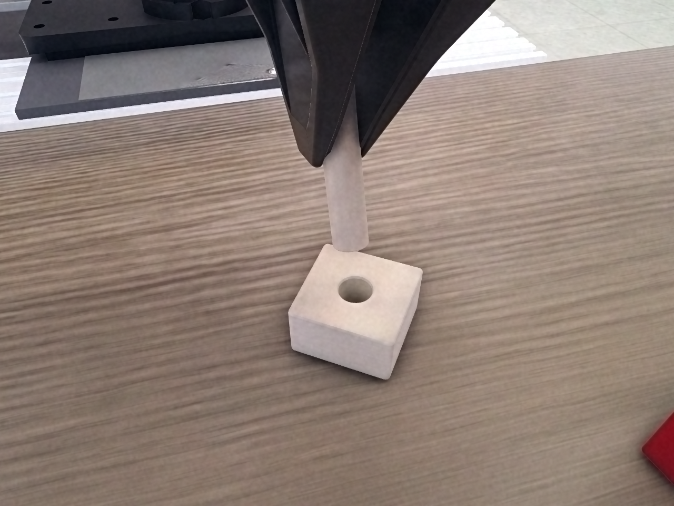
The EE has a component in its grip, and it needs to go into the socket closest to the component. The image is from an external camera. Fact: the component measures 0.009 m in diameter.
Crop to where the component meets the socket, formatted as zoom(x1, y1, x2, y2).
zoom(230, 130, 470, 370)
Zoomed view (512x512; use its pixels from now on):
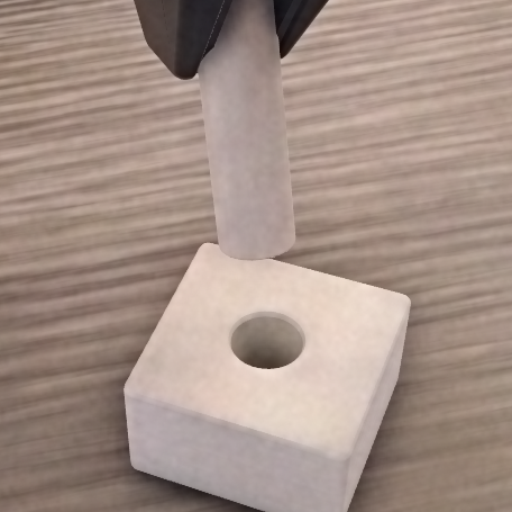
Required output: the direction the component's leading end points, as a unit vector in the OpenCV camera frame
[0.10, 0.89, 0.44]
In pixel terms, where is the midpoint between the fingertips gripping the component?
[220, 52]
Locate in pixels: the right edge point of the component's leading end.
[296, 241]
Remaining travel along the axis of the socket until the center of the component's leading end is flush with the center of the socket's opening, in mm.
17.2 mm
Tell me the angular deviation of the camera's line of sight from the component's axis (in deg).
64.6
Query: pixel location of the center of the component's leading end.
[257, 244]
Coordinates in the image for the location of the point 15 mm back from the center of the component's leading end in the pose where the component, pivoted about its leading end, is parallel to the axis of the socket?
[260, 142]
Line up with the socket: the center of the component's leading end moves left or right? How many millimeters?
1.6 mm right
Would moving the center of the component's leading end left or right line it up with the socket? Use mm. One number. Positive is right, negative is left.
1.6
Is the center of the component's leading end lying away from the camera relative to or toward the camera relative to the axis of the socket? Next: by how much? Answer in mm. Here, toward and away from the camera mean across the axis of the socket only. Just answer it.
1.0 mm toward
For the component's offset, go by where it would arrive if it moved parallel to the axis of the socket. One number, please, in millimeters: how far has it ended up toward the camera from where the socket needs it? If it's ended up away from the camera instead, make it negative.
+1.0 mm
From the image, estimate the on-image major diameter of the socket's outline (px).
74
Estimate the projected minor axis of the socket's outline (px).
55
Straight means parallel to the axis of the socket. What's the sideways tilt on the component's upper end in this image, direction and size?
Left, 7.1°
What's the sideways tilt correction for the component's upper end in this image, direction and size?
Right, 7.1°
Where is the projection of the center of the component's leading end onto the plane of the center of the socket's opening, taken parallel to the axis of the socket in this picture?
[254, 342]
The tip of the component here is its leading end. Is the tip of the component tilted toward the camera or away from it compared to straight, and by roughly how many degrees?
Toward the camera, 17.5°
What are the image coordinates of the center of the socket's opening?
[267, 337]
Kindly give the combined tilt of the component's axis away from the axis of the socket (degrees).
18.8
